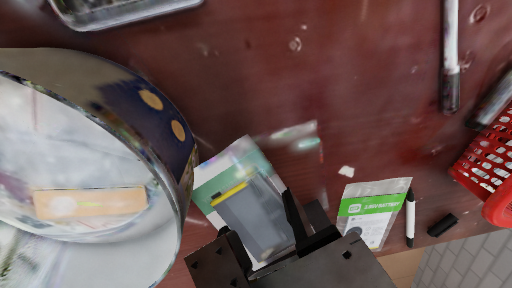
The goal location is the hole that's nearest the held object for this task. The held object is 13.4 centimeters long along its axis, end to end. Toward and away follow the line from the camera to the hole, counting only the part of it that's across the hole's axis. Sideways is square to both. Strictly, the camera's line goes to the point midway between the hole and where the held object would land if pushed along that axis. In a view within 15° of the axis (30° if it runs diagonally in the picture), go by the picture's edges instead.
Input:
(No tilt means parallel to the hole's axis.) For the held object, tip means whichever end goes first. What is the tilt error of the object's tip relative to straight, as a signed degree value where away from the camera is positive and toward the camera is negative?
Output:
-15°
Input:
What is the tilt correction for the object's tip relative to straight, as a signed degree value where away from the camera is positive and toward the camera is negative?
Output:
+15°
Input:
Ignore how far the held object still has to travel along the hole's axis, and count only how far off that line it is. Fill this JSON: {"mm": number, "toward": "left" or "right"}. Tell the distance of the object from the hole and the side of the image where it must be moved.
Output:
{"mm": 8.9, "toward": "left"}
